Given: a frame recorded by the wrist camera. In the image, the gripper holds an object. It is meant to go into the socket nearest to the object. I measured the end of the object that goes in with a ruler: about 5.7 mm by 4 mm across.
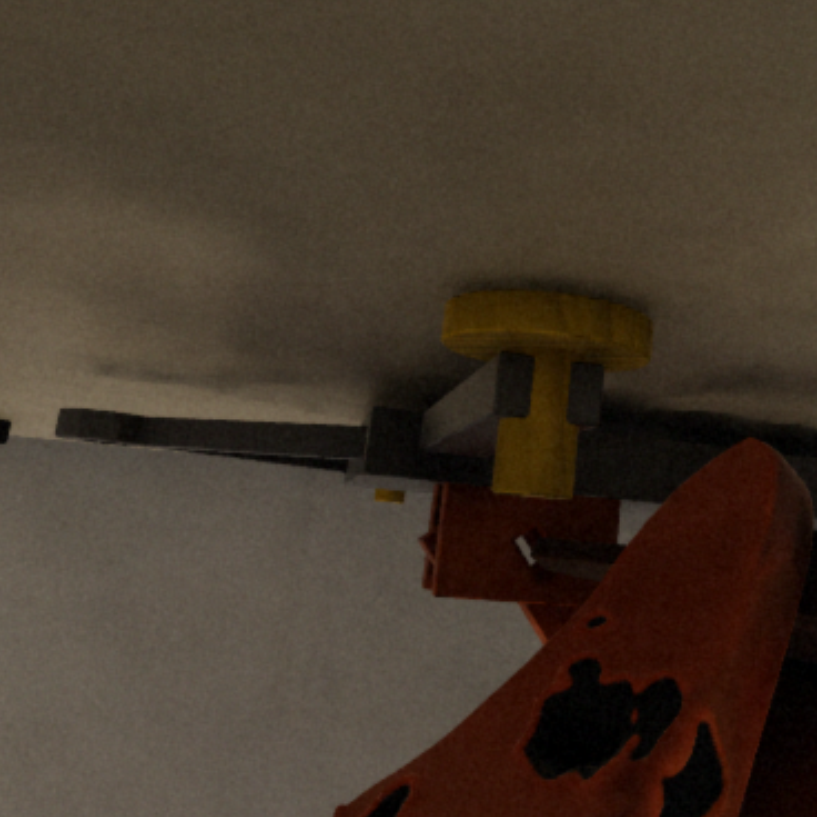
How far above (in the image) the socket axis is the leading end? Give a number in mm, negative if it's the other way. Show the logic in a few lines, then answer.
Leading end at (542, 553), socket at (538, 553)
Gap along the axis ≈ 2.2 mm
Pushed straight in, it lands at (539, 553)
Its miss has a component of 0.9 px up in the image
Scale that way ≈ 5.66 px/mm
Offset = 0.9 / 5.66 = 0.2 mm
So: +0.2
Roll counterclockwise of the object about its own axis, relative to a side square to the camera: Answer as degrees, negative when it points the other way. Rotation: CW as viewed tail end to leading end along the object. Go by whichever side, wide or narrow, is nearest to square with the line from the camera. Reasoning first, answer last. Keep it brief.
Across its leading end, its midline runs from (536, 562) to (548, 544)
Square to the camera, that would run from (540, 564) to (544, 542)
So it's rolled about 27° clockwise
So: -27
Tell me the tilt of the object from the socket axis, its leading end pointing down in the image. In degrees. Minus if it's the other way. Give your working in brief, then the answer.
Leading end at (542, 553)
50 mm back along its center line: (748, 586)
If it were straight, that would be at (626, 564)
The difference has a component of 25.7 px down in the image
At about 7.66 px/mm, that's 25.7 / 7.66 = 3.4 mm
Its tail end leans asin(3.4 / 50) = 4° that way, so its leading end points up in the image
So: -4
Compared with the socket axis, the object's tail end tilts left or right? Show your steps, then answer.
Leading end at (542, 553)
50 mm back along its center line: (748, 586)
If it were straight, that would be at (626, 564)
The difference has a component of 131.2 px right
At about 6.93 px/mm, that's 131.2 / 6.93 = 18.9 mm
Its tail end leans asin(18.9 / 50) = 22° that way, so its leading end points left
So: right
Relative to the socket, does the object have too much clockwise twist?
No.
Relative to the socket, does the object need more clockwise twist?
Yes.
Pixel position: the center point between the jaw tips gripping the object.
(768, 574)
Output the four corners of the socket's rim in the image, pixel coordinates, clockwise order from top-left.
(514, 540), (536, 525), (562, 567), (540, 582)
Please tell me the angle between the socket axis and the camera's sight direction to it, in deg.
13
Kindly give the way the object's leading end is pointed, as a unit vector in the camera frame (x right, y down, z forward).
[-0.61, 0.10, 0.78]
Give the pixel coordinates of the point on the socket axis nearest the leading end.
(541, 554)
